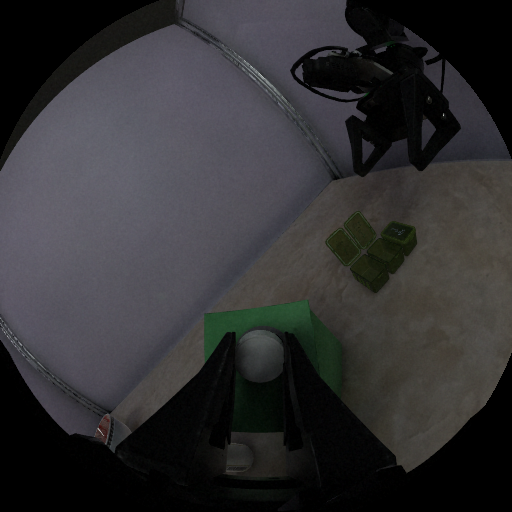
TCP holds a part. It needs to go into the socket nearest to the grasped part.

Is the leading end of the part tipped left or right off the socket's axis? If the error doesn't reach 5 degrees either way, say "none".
left
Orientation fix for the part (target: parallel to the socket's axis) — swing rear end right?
no
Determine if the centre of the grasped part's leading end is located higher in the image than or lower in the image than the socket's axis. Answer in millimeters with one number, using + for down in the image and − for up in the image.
0
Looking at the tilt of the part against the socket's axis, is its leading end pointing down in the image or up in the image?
up
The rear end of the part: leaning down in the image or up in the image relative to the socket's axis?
down
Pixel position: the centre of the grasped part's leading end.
(260, 352)
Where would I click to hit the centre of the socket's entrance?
(262, 353)
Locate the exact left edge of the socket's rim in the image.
(239, 353)
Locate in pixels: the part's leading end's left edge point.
(236, 353)
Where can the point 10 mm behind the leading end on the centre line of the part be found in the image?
(260, 358)
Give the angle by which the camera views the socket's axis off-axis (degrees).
11
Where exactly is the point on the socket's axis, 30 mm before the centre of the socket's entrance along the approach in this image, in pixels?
(250, 352)
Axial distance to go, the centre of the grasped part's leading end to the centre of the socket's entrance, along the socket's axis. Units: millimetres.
Unclear when looking along the axis: about 1 to 14 mm. A side view would settle it.
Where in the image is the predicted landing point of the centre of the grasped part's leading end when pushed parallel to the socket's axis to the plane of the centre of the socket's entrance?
(262, 352)
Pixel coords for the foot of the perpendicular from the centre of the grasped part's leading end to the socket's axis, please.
(260, 353)
